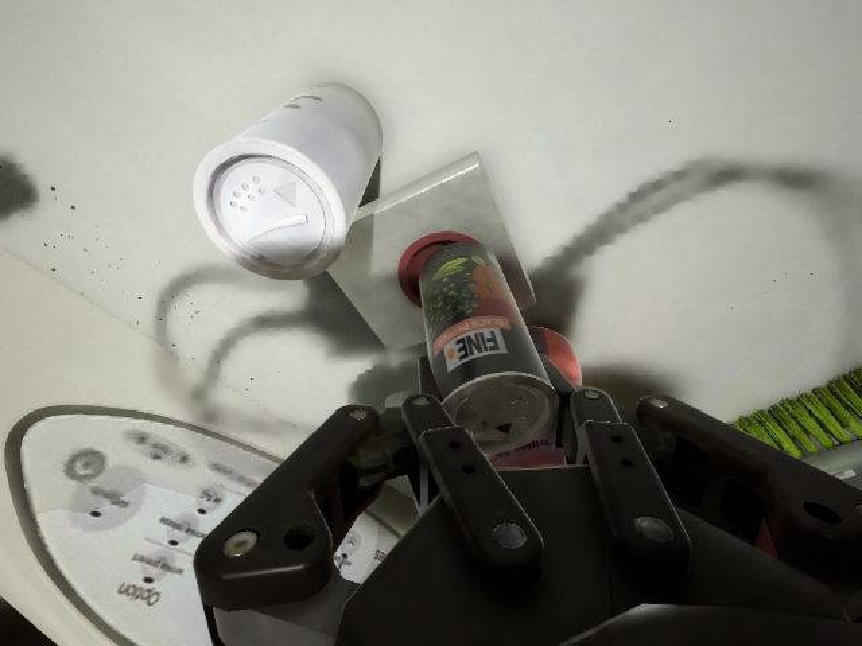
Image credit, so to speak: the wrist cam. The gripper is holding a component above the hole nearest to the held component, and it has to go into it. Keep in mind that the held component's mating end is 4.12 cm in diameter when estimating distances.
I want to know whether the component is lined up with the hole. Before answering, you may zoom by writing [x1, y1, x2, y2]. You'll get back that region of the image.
[290, 170, 600, 480]
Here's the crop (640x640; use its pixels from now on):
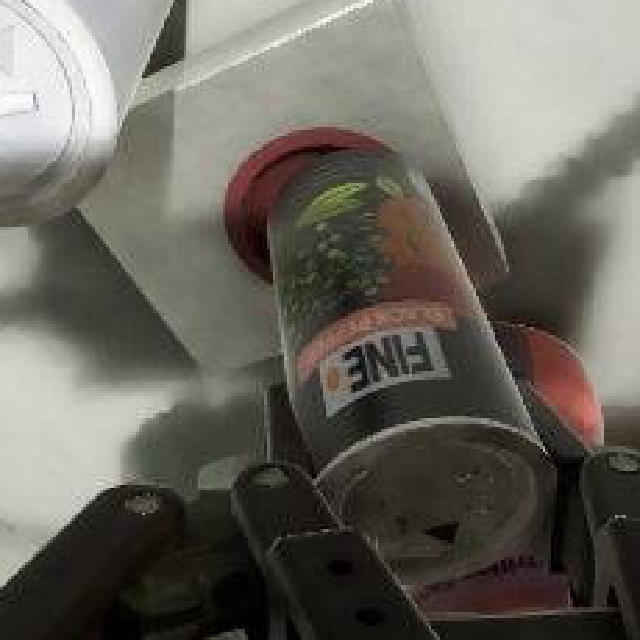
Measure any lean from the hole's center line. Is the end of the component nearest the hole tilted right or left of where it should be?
left
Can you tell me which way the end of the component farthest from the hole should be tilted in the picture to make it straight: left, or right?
Left
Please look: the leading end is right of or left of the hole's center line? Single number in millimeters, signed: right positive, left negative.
+7
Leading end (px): (351, 223)
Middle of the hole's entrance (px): (324, 219)
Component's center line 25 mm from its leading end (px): (367, 285)
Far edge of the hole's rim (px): (324, 285)
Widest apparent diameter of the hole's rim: 167 px
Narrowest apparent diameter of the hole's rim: 139 px
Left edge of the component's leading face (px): (267, 229)
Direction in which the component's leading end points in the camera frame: [-0.09, -0.63, 0.77]
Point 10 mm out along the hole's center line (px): (323, 242)
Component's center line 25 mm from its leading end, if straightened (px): (351, 286)
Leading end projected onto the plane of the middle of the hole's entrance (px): (351, 213)
